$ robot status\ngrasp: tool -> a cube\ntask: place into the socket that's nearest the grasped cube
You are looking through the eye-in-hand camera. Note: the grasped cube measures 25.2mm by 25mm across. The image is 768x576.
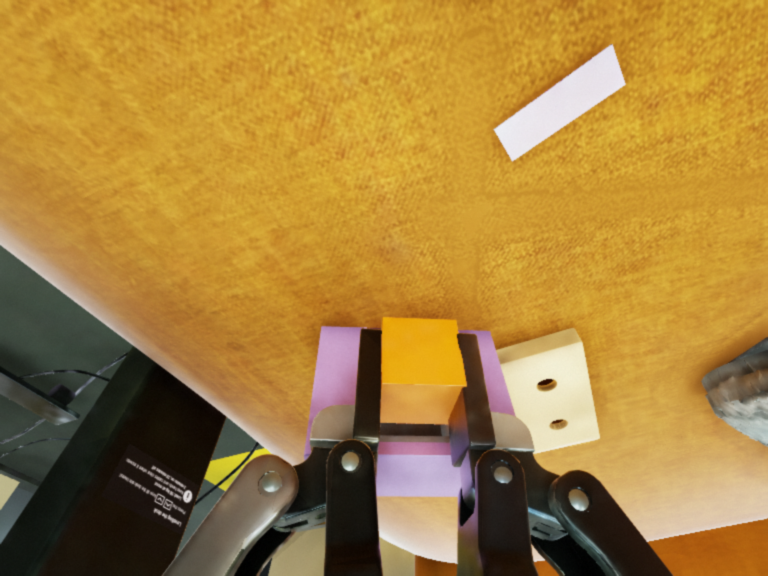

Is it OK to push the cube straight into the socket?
No. Swing the cube's rear end 5 degrees to the far side, pivoting on its leading end. Move the cube 4.1 mm to the far side. Then push it straight in.
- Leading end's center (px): (413, 390)
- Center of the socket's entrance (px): (410, 401)
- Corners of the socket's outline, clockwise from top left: (373, 371), (441, 372), (451, 436), (373, 435)
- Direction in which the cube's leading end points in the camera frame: [-0.06, 0.69, 0.72]
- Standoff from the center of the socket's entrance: 13.3 mm
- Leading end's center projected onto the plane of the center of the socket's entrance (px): (409, 411)
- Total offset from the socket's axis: 4.1 mm
